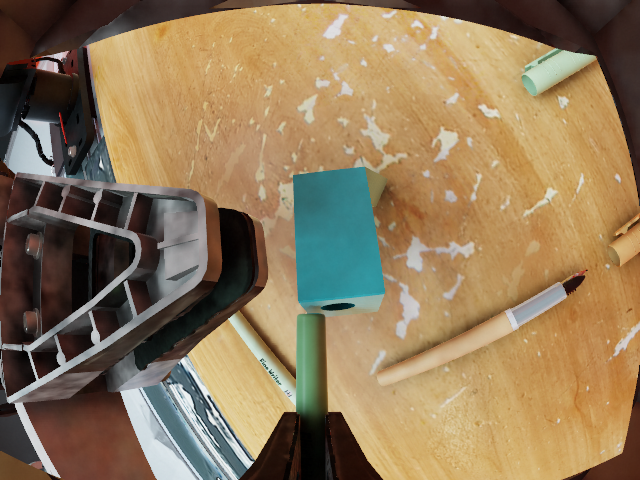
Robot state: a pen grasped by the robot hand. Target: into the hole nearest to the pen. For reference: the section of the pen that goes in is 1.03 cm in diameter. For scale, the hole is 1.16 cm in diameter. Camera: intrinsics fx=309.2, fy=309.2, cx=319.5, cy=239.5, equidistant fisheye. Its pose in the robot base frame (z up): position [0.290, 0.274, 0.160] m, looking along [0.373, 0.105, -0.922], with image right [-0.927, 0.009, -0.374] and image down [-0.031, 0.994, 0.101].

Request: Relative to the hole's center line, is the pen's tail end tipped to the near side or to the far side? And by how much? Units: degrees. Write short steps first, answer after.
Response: Leading end at (311, 313)
50 mm back along its center line: (312, 457)
If it were straight, that would be at (322, 465)
The difference has a component of 6.5 px to the far side
At about 0.85 px/mm, that's 6.5 / 0.85 = 7.6 mm
Its tail end leans asin(7.6 / 50) = 9° that way, so its leading end points to the near side
Answer: 9° to the far side
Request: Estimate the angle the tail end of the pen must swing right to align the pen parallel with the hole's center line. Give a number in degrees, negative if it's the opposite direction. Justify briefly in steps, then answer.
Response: Leading end at (311, 313)
50 mm back along its center line: (312, 457)
If it were straight, that would be at (322, 465)
The difference has a component of 10.0 px left
At about 3.14 px/mm, that's 10.0 / 3.14 = 3.2 mm
Its tail end leans asin(3.2 / 50) = 4° that way, so its leading end points right
Answer: 4
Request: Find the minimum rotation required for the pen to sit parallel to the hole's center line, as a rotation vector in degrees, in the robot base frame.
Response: [7, -1, 6]
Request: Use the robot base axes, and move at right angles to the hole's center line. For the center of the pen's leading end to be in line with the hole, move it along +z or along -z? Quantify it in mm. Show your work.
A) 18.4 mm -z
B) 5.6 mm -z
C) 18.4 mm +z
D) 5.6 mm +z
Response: Move right ≈ 8.9 mm, along [-0.92, -0.07, -0.38]
Move to the far side ≈ 2.8 mm, along [0.30, 0.50, -0.81]
z: 8.9 × -0.38 + 2.8 × -0.81 = -5.6 mm
Answer: B
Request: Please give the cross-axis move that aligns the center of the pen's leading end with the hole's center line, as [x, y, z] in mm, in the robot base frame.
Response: [-7.4, 0.8, -5.6]
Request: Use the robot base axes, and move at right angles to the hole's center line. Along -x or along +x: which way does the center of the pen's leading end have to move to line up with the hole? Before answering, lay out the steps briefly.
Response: Move right ≈ 8.9 mm, along [-0.92, -0.07, -0.38]
Move to the far side ≈ 2.8 mm, along [0.30, 0.50, -0.81]
x: 8.9 × -0.92 + 2.8 × 0.3 = -7.3 mm
Answer: -x
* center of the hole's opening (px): (337, 307)
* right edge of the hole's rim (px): (355, 305)
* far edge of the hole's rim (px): (337, 310)
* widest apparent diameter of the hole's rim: 35 px
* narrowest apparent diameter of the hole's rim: 7 px
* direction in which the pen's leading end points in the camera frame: [-0.01, -0.96, 0.27]
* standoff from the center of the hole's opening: 2.1 mm
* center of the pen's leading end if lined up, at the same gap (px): (338, 313)
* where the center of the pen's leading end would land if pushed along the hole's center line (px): (310, 307)
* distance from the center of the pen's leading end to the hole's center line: 9.3 mm
